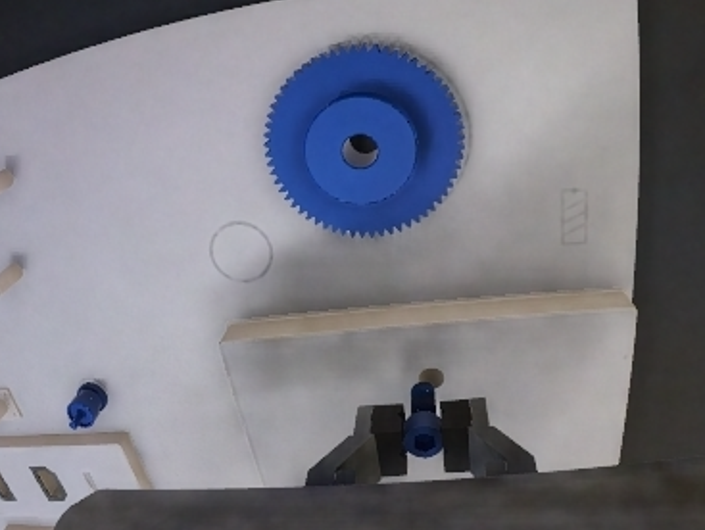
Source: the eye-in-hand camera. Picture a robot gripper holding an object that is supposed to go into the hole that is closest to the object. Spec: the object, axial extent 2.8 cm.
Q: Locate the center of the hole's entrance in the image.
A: (431, 378)

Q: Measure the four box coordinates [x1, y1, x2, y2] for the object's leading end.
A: [410, 380, 435, 400]

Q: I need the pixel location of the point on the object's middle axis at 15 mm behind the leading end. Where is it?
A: (422, 417)

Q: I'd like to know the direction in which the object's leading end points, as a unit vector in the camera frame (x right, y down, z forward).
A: [0.04, -0.54, 0.84]

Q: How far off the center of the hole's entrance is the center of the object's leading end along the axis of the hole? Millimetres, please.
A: 10 mm

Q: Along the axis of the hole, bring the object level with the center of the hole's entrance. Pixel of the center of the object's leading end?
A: (422, 374)

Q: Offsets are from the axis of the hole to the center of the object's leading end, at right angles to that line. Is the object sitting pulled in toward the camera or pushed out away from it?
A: Pulled in toward the camera, 2 mm.

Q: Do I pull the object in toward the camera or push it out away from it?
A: Push it out away from the camera, 2 mm.
